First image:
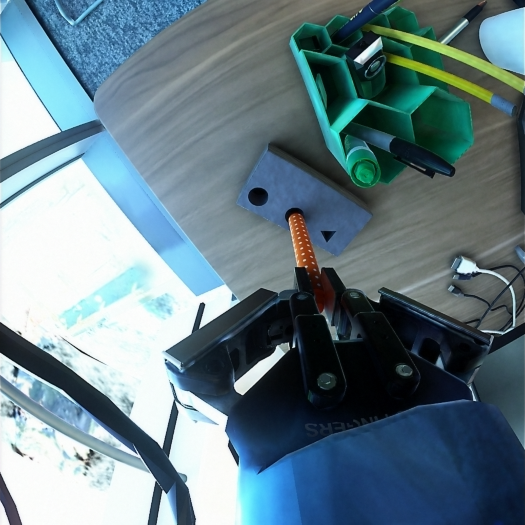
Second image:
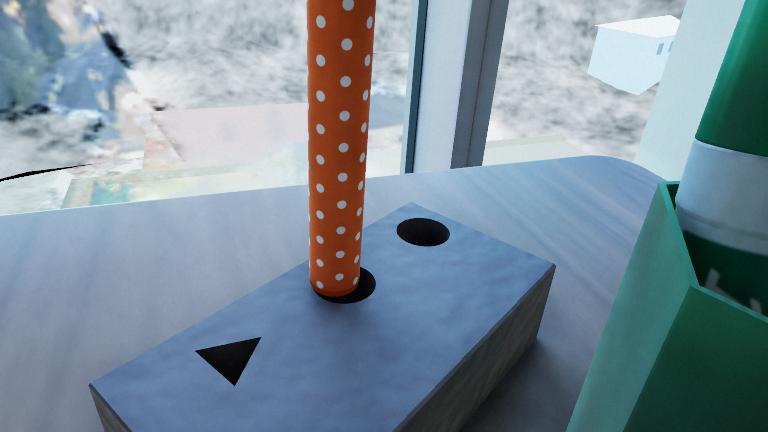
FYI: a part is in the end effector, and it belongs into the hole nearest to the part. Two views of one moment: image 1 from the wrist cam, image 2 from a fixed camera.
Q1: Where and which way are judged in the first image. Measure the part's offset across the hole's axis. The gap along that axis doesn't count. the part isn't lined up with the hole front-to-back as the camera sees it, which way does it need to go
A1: forward, toward the camera
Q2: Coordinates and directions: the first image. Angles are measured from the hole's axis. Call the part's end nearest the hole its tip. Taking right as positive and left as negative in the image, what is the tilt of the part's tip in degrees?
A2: -3°
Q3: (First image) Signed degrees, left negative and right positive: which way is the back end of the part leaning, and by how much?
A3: +3°
